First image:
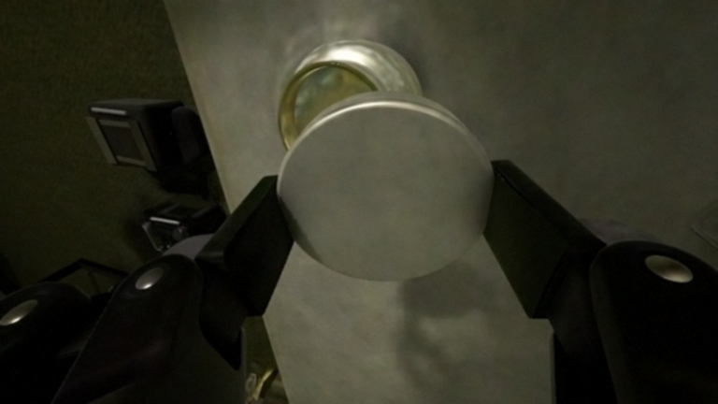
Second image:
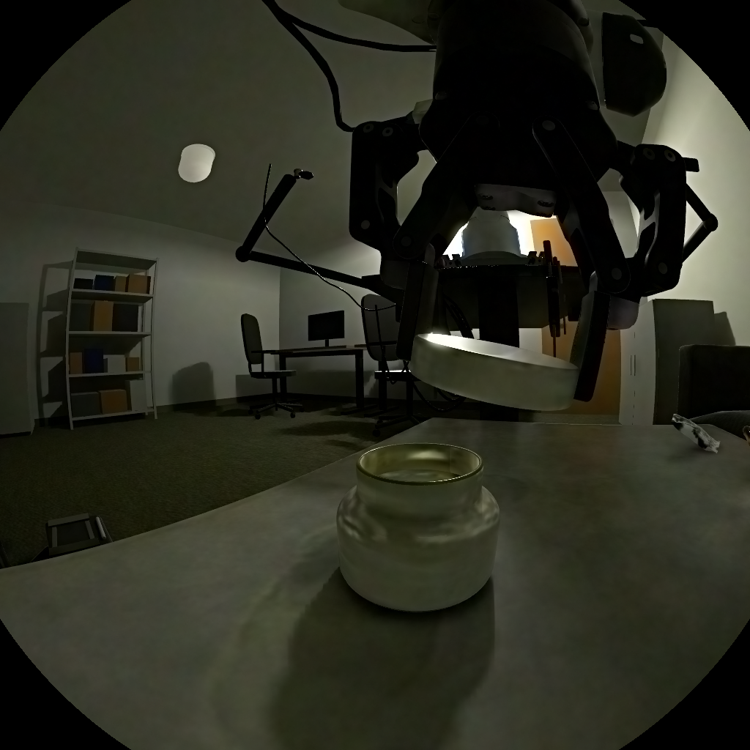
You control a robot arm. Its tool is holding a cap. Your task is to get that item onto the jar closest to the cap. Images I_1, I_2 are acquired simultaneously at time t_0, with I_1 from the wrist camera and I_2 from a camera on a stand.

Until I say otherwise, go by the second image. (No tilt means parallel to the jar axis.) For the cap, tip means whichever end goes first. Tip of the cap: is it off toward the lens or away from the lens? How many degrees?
Away from the lens, 8°

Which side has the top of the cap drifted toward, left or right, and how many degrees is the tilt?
Right, 11°

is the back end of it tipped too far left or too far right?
right

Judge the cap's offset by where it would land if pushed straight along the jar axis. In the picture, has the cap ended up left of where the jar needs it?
No

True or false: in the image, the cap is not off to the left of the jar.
True

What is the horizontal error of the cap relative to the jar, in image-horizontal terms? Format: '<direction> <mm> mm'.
right 29.7 mm

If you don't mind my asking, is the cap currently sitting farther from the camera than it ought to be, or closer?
closer
